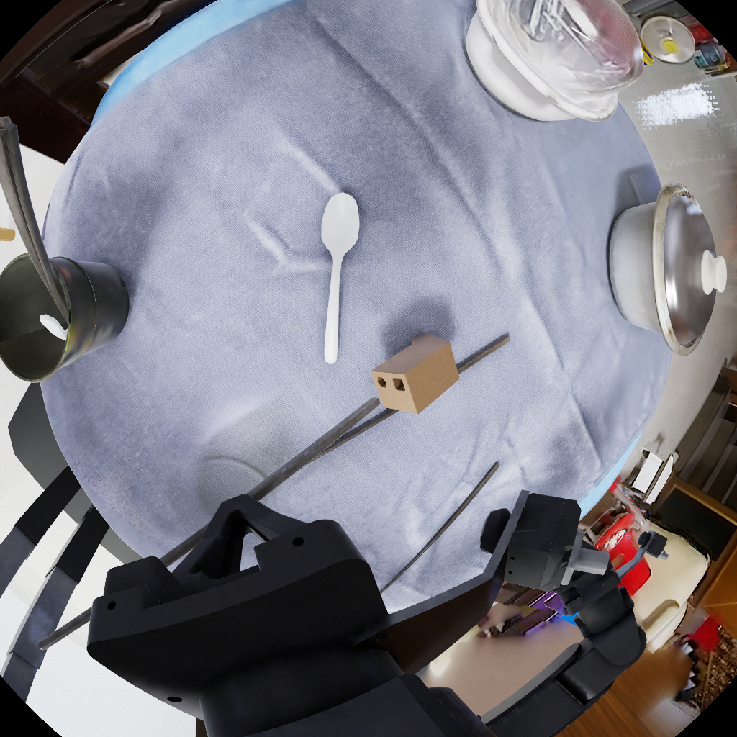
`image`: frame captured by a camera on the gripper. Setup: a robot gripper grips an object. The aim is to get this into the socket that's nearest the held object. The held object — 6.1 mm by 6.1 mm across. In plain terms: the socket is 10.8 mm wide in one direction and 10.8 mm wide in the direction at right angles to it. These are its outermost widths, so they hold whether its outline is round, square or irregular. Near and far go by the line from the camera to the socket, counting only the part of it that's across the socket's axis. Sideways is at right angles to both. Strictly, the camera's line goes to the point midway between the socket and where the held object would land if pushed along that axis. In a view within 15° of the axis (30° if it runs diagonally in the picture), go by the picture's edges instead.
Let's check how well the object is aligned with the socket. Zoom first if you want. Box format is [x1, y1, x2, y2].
[340, 340, 440, 440]
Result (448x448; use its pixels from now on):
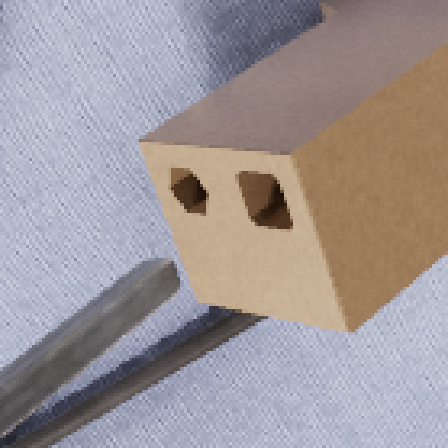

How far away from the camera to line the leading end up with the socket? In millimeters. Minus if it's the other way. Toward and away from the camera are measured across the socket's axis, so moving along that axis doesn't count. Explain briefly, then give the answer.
Leading end at [168, 270], socket at [264, 200]
Gap along the axis ≈ 26.9 mm
Pushed straight in, it lands at [283, 187]
Its miss has a component of 23.2 px towards the camera
Scale that way ≈ 3.49 px/mm
Offset = 23.2 / 3.49 = 6.6 mm
Answer: 6.6

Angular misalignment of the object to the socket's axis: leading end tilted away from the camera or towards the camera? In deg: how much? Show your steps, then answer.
If it were straight, the object would be seen about 60° from end-on
It's seen about 47° from end-on
Its back end leans 60 - 47 = 13° towards the camera, so its leading end points away from the camera
Answer: away, 13 deg
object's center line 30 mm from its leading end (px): [45, 368]
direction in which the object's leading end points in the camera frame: [0.59, -0.40, 0.70]
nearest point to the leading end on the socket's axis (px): [150, 281]
